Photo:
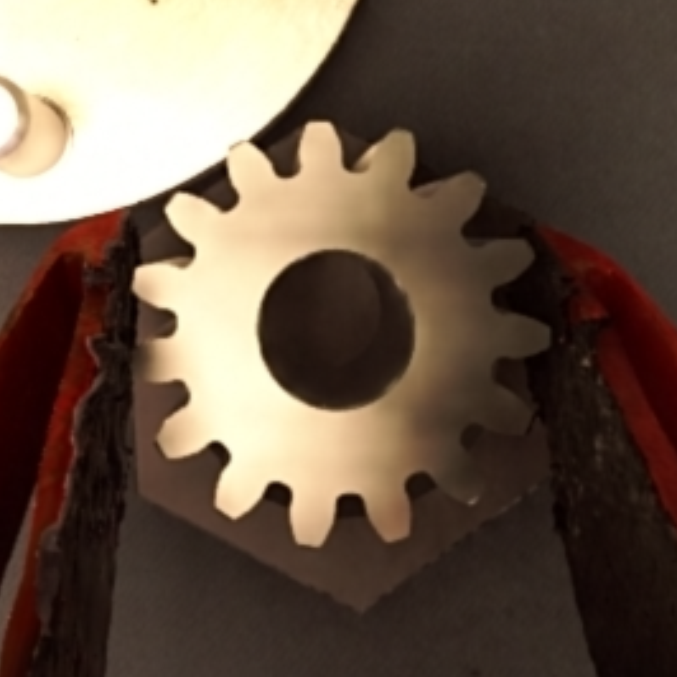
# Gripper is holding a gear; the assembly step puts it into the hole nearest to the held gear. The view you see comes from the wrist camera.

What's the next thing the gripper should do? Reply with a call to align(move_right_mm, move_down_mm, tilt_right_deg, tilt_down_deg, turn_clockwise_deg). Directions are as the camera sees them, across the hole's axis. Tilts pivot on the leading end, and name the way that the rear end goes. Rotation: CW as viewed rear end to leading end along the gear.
align(3.1, 6.9, 0, -3, 0)
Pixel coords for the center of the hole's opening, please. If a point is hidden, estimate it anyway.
(338, 354)
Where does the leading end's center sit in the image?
(320, 307)
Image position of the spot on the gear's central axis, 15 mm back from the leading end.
(328, 319)
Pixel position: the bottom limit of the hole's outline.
(341, 520)
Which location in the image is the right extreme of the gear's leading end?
(488, 308)
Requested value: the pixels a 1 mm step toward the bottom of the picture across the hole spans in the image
7.3
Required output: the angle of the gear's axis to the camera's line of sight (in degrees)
6
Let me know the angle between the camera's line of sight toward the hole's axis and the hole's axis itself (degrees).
7
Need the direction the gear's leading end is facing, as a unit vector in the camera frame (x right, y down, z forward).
[0.04, 0.10, 0.99]
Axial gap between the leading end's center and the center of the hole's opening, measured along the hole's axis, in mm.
Hard to tell when looking along the axis: about 6 to 20 mm. A side view would help.
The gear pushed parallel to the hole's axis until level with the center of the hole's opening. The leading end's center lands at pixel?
(315, 304)
